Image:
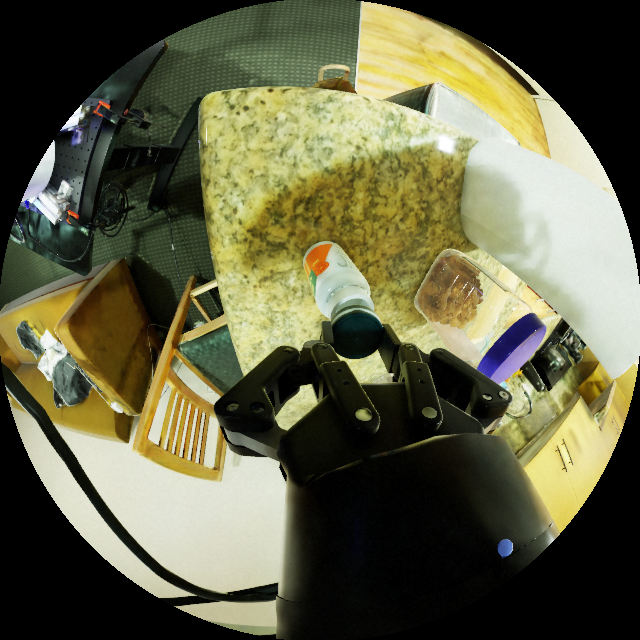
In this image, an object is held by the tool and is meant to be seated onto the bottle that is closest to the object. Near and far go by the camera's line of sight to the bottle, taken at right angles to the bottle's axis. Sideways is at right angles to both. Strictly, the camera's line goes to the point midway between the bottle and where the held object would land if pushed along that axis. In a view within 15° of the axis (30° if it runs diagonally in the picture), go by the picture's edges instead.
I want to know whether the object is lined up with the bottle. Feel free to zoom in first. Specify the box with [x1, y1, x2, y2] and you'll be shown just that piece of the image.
[290, 290, 390, 390]
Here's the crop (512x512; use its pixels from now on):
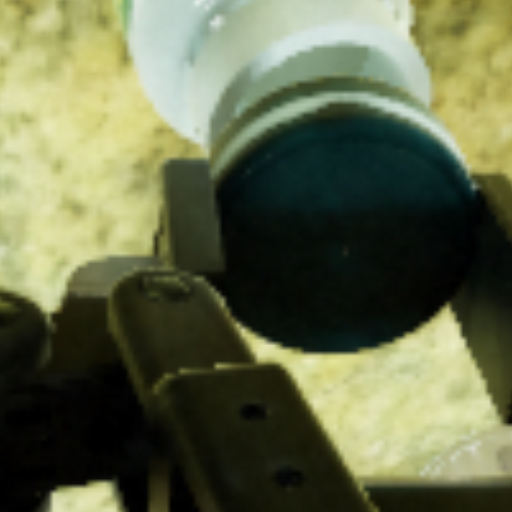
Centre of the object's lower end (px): x=331, y=195
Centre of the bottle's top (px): x=322, y=122
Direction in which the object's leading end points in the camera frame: [0.01, -0.50, 0.87]
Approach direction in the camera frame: [-0.21, -0.64, 0.74]
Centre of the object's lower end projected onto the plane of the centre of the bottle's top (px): x=300, y=129
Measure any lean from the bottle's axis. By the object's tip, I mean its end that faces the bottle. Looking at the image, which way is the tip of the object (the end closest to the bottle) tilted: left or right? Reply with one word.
right
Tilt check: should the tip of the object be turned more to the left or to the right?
left
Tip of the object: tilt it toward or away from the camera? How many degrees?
Toward, 15°
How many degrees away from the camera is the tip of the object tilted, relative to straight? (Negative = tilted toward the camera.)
15°
